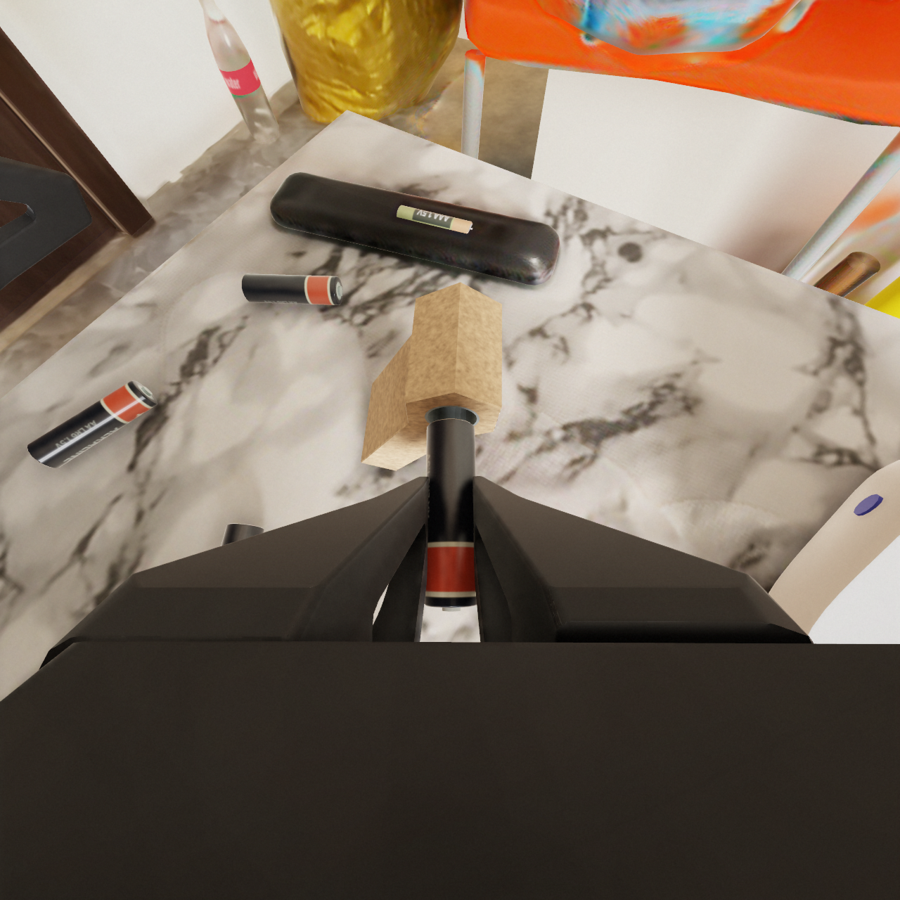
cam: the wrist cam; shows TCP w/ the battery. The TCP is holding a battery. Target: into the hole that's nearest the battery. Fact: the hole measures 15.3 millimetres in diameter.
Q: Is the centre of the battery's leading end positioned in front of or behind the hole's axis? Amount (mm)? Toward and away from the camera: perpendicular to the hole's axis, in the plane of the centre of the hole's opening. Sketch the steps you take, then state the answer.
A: Leading end at [450, 426], hole at [452, 418]
Gap along the axis ≈ 5.1 mm
Pushed straight in, it lands at [451, 411]
Its miss has a component of 7.2 px toward the viewer
Scale that way ≈ 1.49 px/mm
Offset = 7.2 / 1.49 = 4.8 mm
Final answer: In front, 4.8 mm

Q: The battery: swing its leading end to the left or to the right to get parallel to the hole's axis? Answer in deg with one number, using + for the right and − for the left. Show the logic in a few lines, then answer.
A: Leading end at [450, 426]
50 mm back along its center line: [451, 610]
If it were straight, that would be at [440, 611]
The difference has a component of 11.3 px to the right
At about 3.99 px/mm, that's 11.3 / 3.99 = 2.8 mm
Its tail end leans asin(2.8 / 50) = 3° that way, so its leading end points to the left
Final answer: 3

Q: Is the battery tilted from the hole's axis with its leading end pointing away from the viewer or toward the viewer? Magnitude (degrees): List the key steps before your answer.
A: If it were straight, the battery would be seen about 65° from end-on
It's seen about 69° from end-on
Its tail end leans 69 - 65 = 4° away from the viewer, so its leading end points toward the viewer
Final answer: Toward, 4 degrees
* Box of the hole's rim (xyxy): [427, 406, 476, 429]
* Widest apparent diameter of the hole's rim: 50 px
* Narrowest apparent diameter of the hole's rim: 22 px
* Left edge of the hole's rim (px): [427, 417]
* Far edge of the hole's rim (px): [451, 428]
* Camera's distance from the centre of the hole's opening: 12.0 cm
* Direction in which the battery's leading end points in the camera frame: [0.00, -0.95, 0.30]
